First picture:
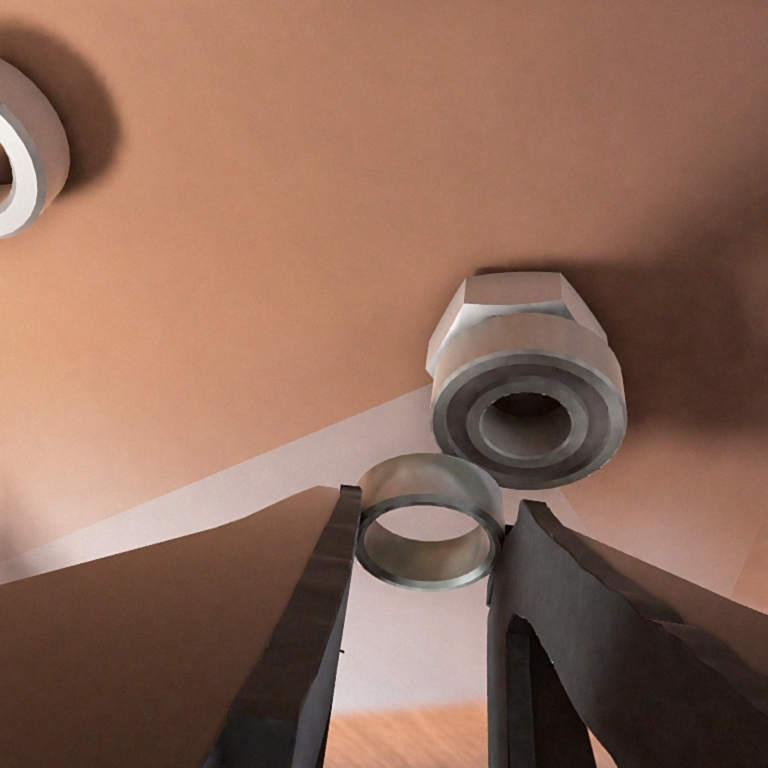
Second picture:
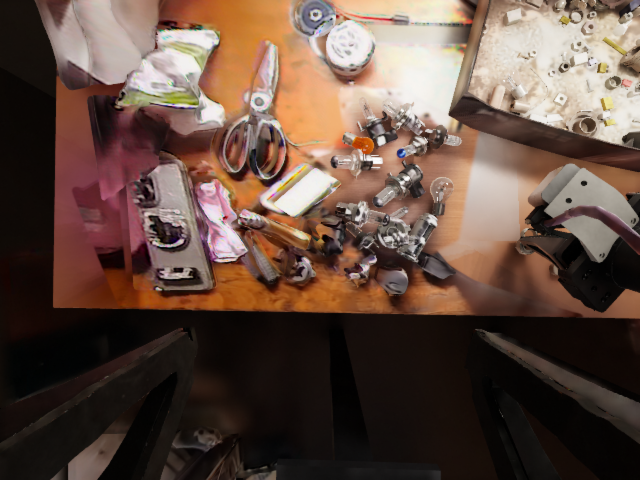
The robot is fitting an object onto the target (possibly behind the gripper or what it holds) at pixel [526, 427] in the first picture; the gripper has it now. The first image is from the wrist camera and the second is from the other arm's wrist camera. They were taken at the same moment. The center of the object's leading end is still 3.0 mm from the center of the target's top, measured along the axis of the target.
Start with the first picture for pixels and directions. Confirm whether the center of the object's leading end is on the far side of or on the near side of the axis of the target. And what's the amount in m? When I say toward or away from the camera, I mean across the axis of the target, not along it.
Far side, 0.010 m
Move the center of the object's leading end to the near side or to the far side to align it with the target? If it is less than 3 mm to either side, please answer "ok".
Near side
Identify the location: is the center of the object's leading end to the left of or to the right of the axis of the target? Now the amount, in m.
Left, 0.010 m
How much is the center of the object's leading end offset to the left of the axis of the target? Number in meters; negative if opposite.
0.010
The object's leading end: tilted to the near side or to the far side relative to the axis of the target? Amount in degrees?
Near side, 1°
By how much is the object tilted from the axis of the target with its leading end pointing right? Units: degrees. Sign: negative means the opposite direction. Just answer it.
-4
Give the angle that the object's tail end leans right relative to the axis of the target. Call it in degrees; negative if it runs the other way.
4
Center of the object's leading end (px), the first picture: x=428, y=500
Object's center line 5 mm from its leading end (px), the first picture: x=426, y=534
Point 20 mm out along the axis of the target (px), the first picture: x=522, y=576
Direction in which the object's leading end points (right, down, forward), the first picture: [0.07, -0.67, 0.74]
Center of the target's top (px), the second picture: x=528, y=246
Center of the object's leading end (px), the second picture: x=527, y=235
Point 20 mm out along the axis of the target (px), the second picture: x=539, y=245
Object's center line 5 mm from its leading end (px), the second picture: x=529, y=235
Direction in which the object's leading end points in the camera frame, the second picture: [0.08, 0.00, 1.00]
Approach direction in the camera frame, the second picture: [0.02, 0.05, 1.00]
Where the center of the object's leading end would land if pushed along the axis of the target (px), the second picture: x=525, y=235
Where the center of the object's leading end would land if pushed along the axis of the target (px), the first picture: x=430, y=481
